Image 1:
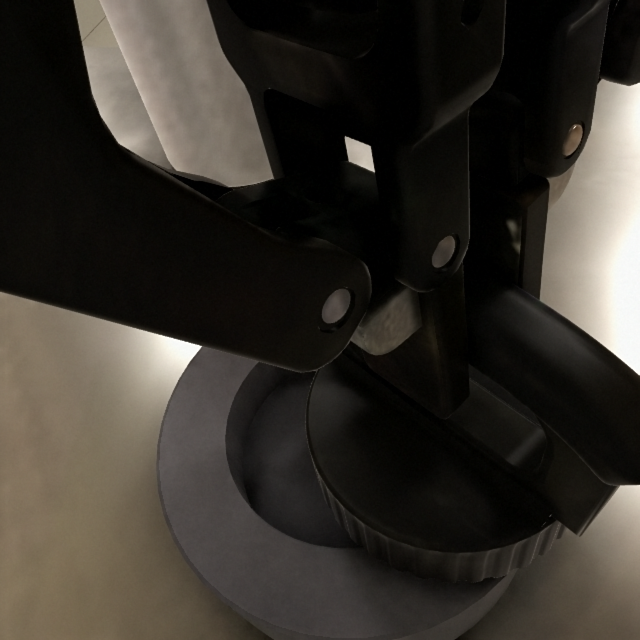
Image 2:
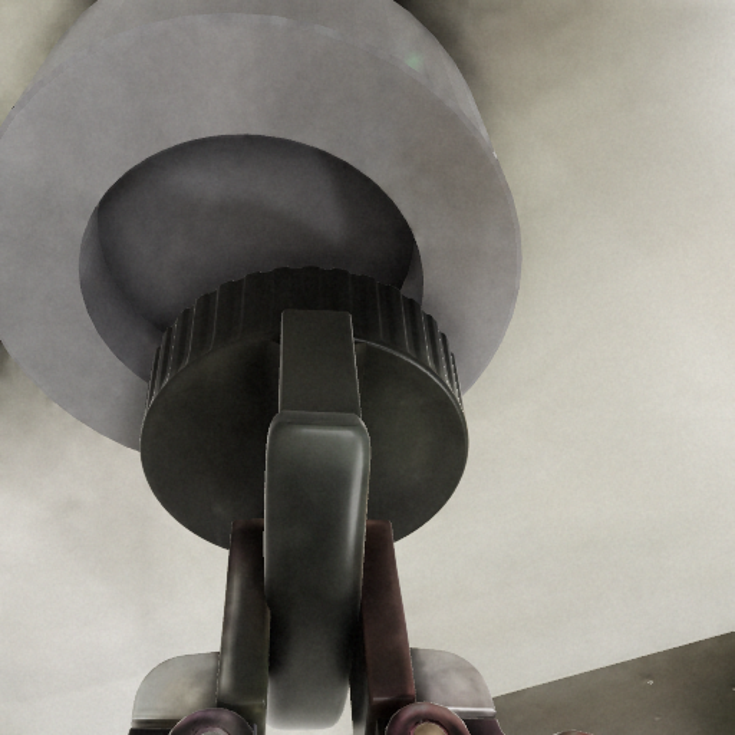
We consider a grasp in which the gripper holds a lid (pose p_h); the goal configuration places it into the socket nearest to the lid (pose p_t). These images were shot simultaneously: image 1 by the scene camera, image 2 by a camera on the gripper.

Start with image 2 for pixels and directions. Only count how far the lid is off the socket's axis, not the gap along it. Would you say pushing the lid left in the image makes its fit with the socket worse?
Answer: No

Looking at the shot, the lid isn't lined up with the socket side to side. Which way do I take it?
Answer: Left

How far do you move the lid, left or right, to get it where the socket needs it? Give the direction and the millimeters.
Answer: 11.8 mm left

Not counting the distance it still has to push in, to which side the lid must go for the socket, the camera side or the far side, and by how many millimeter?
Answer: To the camera side, 25.5 mm.
